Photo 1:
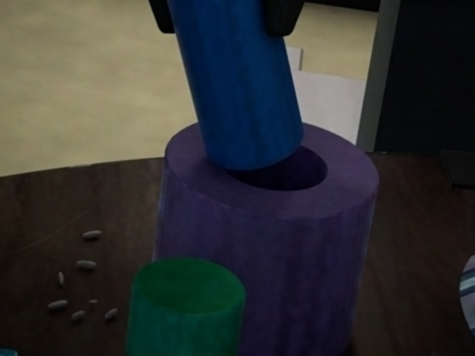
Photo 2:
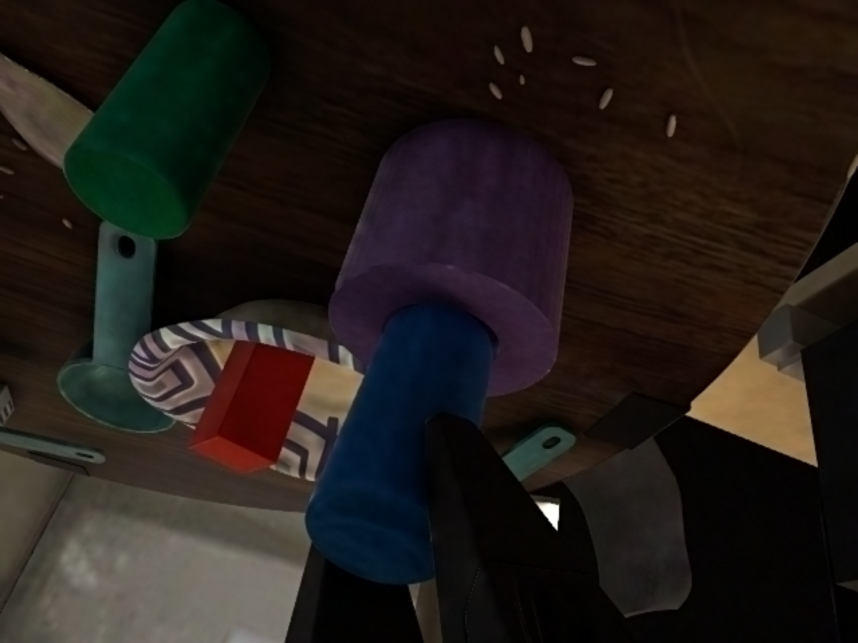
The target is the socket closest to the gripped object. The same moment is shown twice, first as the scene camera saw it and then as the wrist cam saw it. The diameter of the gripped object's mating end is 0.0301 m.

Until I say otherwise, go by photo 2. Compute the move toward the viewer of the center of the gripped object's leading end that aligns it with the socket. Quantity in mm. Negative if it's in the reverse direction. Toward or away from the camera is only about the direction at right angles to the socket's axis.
-6.1

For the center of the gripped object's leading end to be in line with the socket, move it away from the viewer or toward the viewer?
Away

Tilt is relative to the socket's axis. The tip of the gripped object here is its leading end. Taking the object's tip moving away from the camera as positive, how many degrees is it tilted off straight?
19.5°
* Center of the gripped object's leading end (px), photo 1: x=255, y=143
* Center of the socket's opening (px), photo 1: x=272, y=163
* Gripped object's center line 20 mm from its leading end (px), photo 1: x=241, y=86
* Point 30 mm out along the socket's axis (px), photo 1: x=286, y=72
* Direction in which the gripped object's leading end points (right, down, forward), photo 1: [0.21, 0.81, 0.54]
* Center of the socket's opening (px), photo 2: x=439, y=340
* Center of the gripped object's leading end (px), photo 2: x=437, y=348
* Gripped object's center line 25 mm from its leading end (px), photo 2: x=418, y=413
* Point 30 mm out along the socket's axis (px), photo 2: x=416, y=437
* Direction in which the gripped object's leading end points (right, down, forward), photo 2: [0.19, -0.57, 0.80]
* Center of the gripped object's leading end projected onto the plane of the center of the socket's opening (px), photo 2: x=442, y=328
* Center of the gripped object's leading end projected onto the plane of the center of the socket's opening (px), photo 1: x=252, y=162

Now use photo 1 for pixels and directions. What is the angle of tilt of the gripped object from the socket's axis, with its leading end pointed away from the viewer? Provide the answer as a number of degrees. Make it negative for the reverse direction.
7.0

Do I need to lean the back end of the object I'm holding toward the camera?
No.
